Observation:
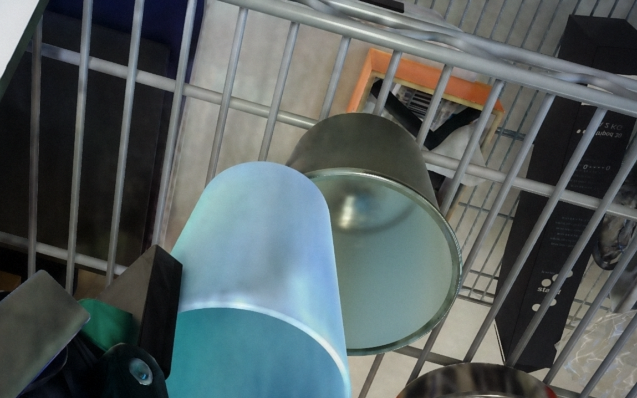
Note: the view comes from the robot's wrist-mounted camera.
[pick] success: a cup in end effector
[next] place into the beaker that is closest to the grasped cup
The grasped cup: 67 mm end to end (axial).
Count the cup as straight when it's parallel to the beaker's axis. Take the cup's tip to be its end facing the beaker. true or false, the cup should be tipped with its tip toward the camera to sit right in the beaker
false
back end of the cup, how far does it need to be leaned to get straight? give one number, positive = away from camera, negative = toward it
-2°
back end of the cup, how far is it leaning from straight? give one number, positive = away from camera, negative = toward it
+2°
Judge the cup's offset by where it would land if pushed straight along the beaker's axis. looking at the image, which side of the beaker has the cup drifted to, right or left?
left
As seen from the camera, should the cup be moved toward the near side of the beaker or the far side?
far
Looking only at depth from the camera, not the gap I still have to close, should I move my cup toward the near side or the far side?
Toward the far side.
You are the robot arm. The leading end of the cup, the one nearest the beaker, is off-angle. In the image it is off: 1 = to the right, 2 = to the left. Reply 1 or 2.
2
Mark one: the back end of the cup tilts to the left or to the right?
right
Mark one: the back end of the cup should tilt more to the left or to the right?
left
